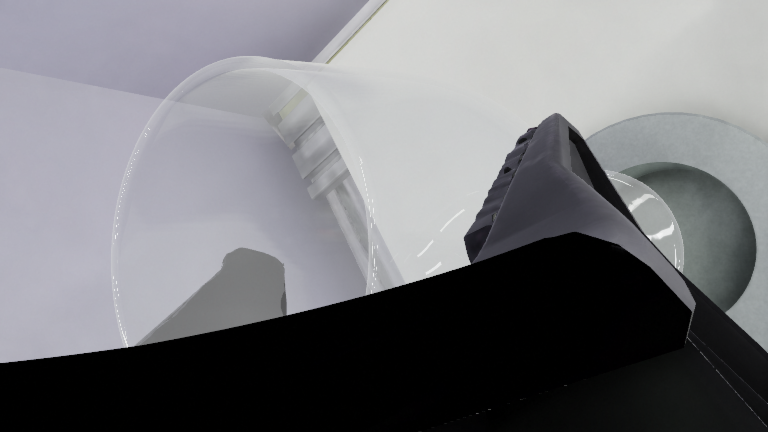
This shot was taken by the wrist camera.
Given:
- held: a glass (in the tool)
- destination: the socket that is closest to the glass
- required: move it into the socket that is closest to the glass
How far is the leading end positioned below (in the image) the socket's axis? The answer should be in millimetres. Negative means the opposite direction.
2.5
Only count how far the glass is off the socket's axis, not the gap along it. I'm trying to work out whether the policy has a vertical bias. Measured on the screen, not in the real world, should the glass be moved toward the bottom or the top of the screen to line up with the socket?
Top
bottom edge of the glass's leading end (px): [593, 336]
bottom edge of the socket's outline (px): [658, 332]
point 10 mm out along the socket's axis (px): [651, 247]
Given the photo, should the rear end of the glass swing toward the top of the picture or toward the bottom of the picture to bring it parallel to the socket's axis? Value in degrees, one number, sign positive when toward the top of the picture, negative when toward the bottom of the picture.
0
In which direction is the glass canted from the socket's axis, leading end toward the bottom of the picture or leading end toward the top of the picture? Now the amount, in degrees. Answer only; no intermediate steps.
0°
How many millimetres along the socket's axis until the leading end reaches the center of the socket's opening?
Can't tell exactly from nearly end-on: probably 11 to 40 mm. A look from the side would help.
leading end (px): [592, 252]
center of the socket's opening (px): [656, 246]
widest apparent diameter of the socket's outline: 184 px
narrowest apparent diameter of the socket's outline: 170 px
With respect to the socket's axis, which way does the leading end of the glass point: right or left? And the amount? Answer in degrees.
0°
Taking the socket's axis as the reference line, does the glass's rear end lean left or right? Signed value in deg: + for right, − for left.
0
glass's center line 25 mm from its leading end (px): [573, 253]
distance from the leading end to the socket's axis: 22.3 mm
